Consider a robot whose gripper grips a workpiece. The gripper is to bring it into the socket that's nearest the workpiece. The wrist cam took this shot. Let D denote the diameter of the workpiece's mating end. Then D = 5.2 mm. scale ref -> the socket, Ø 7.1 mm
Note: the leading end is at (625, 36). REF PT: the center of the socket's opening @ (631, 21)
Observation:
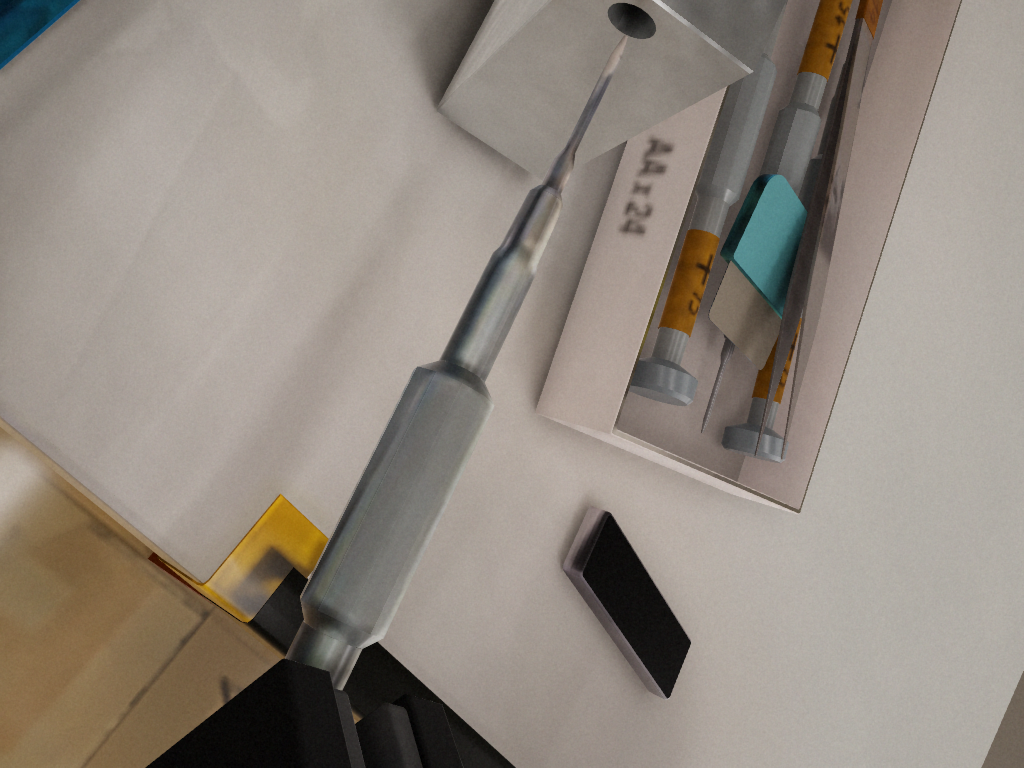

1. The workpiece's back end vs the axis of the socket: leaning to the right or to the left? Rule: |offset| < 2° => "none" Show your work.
Leading end at (625, 36)
50 mm back along its center line: (469, 355)
If it were straight, that would be at (467, 354)
The difference has a component of 2.2 px to the right
At about 7.82 px/mm, that's 2.2 / 7.82 = 0.3 mm
Its back end leans asin(0.3 / 50) = 0° that way
So: none

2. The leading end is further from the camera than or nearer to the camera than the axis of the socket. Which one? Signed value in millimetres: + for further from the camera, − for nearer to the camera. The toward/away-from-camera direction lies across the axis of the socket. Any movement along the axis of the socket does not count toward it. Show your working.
Leading end at (625, 36), socket at (631, 21)
Gap along the axis ≈ 1.4 mm
Pushed straight in, it lands at (629, 28)
Its miss has a component of 7.6 px further from the camera
Scale that way ≈ 4.15 px/mm
Offset = 7.6 / 4.15 = 1.8 mm
So: +1.8

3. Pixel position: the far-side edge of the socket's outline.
(625, 34)

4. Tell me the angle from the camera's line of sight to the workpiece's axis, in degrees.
59

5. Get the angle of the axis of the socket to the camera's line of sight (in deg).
58

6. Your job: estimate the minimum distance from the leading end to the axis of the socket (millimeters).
1.8
